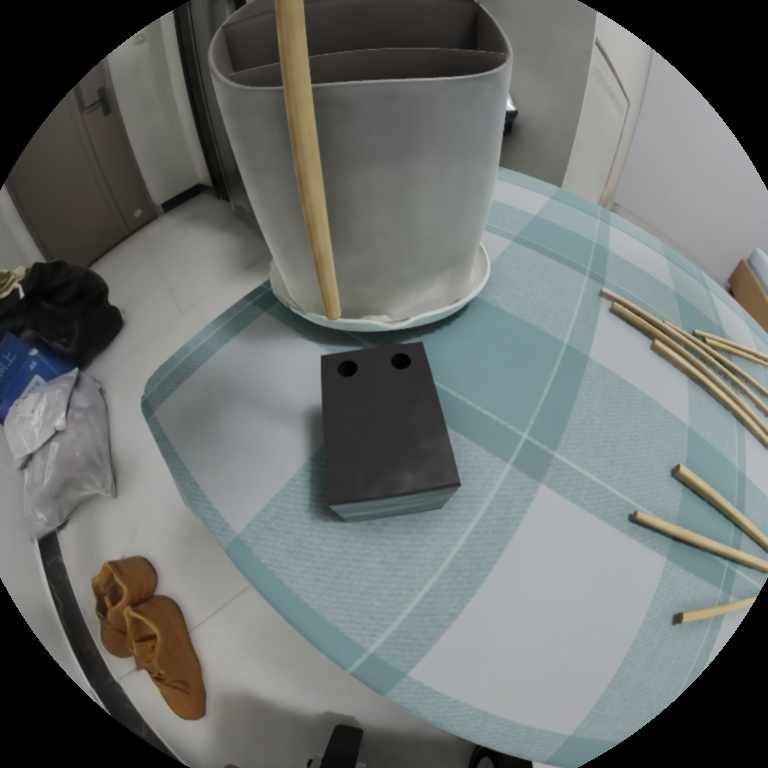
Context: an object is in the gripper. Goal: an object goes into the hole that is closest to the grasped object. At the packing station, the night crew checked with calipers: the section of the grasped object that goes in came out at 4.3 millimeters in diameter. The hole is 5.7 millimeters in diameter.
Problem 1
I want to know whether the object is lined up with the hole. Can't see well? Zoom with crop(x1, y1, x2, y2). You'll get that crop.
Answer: crop(220, 180, 470, 430)
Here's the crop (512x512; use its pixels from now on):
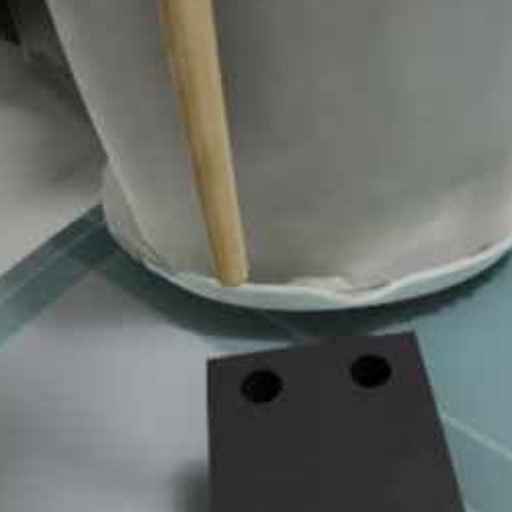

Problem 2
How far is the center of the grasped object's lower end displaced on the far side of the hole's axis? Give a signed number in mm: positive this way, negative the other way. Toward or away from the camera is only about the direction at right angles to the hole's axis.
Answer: -1.5

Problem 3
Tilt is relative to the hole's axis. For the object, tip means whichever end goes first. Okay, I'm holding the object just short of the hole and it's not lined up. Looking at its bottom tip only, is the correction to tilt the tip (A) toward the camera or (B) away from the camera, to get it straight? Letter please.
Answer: B

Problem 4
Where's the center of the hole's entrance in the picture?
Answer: (261, 386)

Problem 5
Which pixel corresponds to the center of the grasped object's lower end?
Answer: (233, 283)

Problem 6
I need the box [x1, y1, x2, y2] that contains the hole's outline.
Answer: [240, 369, 281, 403]

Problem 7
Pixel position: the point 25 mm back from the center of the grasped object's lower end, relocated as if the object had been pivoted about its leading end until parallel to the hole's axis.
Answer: (188, 70)

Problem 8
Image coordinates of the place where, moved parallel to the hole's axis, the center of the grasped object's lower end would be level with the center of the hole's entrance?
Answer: (260, 395)
